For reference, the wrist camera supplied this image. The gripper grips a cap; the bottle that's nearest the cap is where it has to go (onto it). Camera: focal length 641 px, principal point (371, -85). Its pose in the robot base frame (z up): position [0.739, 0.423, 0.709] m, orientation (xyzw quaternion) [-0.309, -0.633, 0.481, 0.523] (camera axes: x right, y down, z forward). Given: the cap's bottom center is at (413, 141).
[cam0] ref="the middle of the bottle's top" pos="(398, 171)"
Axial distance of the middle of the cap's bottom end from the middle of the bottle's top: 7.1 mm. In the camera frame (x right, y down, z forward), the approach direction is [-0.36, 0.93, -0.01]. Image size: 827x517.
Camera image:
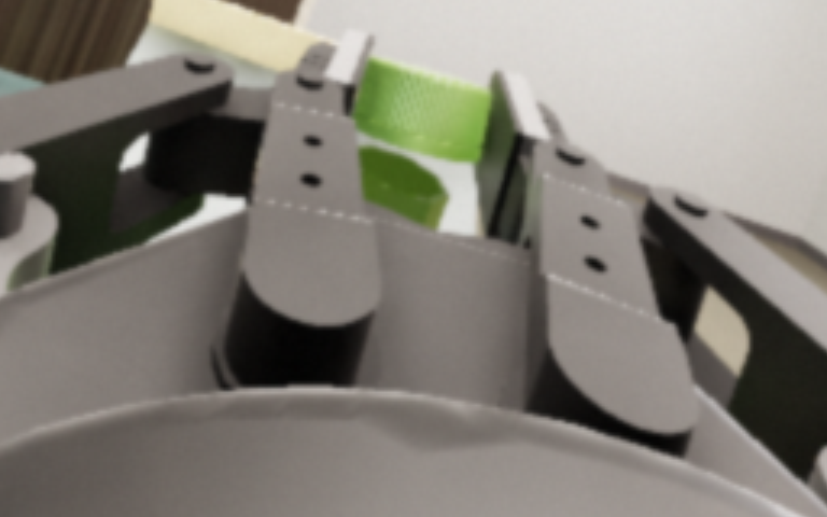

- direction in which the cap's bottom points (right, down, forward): [-0.26, 0.95, -0.17]
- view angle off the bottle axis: 71°
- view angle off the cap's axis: 82°
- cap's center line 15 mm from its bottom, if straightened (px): (437, 79)
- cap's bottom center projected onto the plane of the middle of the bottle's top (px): (402, 170)
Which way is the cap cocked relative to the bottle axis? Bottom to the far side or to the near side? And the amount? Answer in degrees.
near side, 8°
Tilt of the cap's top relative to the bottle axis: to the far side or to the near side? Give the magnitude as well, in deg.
far side, 8°
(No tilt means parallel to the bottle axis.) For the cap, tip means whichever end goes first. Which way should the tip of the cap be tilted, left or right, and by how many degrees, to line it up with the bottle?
Left, 8 degrees
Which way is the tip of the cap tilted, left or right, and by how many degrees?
Right, 8 degrees
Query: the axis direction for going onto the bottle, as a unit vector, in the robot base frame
[0.00, 0.00, -1.00]
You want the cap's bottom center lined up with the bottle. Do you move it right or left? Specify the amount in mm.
left, 0.7 mm
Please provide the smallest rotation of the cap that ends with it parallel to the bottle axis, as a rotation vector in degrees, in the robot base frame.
[-9, 7, 0]
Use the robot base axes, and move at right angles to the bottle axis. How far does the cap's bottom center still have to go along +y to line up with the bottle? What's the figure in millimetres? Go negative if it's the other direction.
-0.6
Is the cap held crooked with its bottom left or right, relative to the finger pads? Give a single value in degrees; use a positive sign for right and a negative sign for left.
0
